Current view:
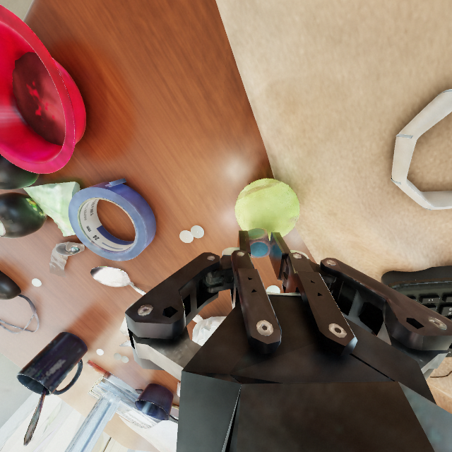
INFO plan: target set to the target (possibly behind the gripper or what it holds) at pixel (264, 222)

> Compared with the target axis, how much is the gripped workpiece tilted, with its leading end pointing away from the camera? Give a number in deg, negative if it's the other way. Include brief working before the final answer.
Leading end at x=256, y=236
10 mm back along its center line: x=257, y=242
If it were straight, that would be at x=255, y=242
The difference has a component of 0.5 px toward the camera
At about 1.0 px/mm, that's 0.5 / 1.0 = 0.5 mm
Its back end leans asin(0.5 / 10) = 3° that way, so its leading end points away from the camera
=> +3

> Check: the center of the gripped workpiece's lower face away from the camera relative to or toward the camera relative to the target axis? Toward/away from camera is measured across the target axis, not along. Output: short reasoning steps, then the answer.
Leading end at x=256, y=236, target at x=264, y=222
Gap along the axis ≈ 5.6 mm
Pushed straight on, it lands at x=257, y=233
Its miss has a component of 12.3 px away from the camera
Scale that way ≈ 0.98 px/mm
Offset = 12.3 / 0.98 = 12.6 mm
=> away

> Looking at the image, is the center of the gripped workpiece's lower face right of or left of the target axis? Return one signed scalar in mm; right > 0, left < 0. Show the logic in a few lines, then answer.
Leading end at x=256, y=236, target at x=264, y=222
Gap along the axis ≈ 5.6 mm
Pushed straight on, it lands at x=257, y=233
Its miss has a component of 5.9 px left
Scale that way ≈ 1.12 px/mm
Offset = 5.9 / 1.12 = 5.3 mm
=> -5.3

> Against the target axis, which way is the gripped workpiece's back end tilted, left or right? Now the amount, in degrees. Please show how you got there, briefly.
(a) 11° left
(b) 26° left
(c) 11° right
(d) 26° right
Leading end at x=256, y=236
10 mm back along its center line: x=257, y=242
If it were straight, that would be at x=255, y=242
The difference has a component of 2.3 px right
At about 1.18 px/mm, that's 2.3 / 1.18 = 1.9 mm
Its back end leans asin(1.9 / 10) = 11° that way, so its leading end points left
=> c
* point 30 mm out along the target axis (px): x=262, y=239
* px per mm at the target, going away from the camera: 1.0
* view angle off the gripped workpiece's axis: 28°
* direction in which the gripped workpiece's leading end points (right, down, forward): [0.03, -0.41, 0.91]
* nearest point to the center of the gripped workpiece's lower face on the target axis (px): x=264, y=225
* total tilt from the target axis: 12°
